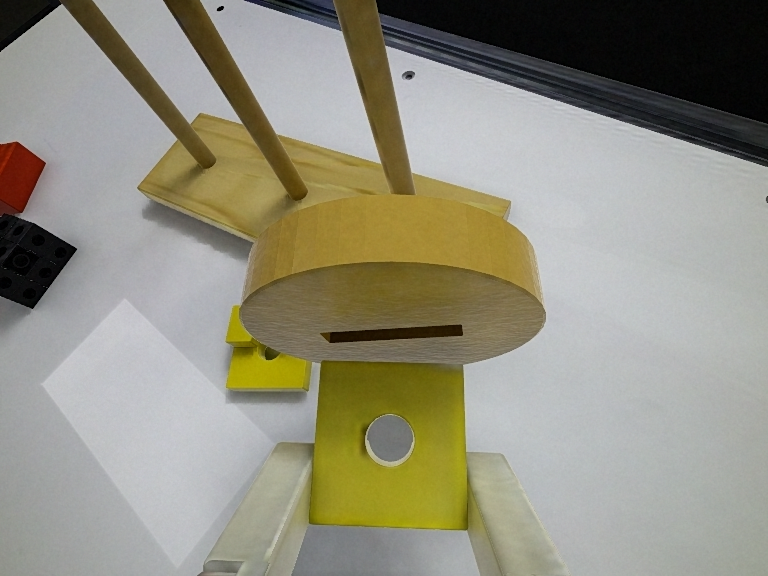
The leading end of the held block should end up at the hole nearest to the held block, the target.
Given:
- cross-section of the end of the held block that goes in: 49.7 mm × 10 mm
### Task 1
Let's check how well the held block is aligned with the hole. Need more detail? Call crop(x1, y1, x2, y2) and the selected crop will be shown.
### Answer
crop(210, 236, 550, 576)
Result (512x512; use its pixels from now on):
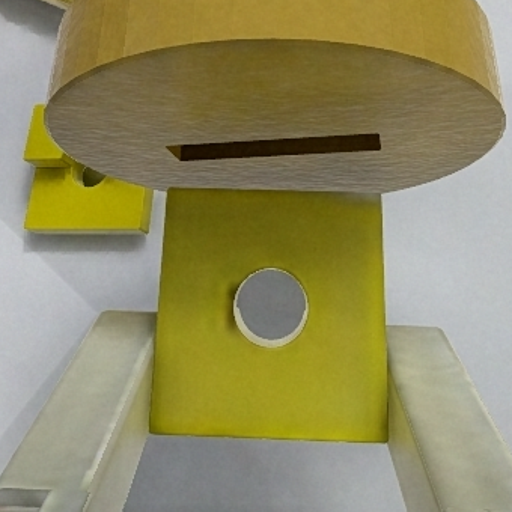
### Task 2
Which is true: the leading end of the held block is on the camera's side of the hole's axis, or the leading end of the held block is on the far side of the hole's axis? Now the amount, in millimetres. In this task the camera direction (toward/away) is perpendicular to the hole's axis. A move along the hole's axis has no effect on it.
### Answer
far side, 0.1 mm
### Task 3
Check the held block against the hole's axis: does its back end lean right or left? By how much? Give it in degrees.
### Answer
left, 1 deg
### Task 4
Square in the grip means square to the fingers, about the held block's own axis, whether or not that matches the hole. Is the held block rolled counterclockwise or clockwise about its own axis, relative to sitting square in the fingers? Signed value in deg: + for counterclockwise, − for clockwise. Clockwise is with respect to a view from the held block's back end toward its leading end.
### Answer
1
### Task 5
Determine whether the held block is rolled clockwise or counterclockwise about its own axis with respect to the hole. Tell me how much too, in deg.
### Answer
clockwise, 11 deg
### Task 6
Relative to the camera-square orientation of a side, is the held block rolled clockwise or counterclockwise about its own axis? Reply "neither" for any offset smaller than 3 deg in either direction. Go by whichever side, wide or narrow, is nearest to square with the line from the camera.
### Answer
neither
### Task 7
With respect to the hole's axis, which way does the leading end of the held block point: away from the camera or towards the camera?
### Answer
towards
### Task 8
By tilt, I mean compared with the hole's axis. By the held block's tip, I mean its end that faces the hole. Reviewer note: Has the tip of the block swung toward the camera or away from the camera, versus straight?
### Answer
The tip has swung 7° toward the camera.
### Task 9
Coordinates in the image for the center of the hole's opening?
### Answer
(273, 148)
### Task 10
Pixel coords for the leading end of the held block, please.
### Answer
(273, 192)
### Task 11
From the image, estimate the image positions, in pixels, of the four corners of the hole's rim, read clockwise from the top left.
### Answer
(164, 145), (379, 132), (381, 150), (180, 161)
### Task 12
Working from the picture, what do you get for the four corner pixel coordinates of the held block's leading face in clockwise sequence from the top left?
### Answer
(166, 187), (381, 192), (375, 198), (173, 193)
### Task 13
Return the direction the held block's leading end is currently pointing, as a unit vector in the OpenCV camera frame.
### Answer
[0.03, -0.95, 0.31]
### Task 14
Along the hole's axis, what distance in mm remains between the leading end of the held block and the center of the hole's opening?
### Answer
11.1 mm
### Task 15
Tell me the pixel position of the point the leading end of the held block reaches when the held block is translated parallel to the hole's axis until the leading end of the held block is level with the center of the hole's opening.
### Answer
(273, 148)
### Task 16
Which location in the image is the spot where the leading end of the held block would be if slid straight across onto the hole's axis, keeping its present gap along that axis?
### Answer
(272, 192)
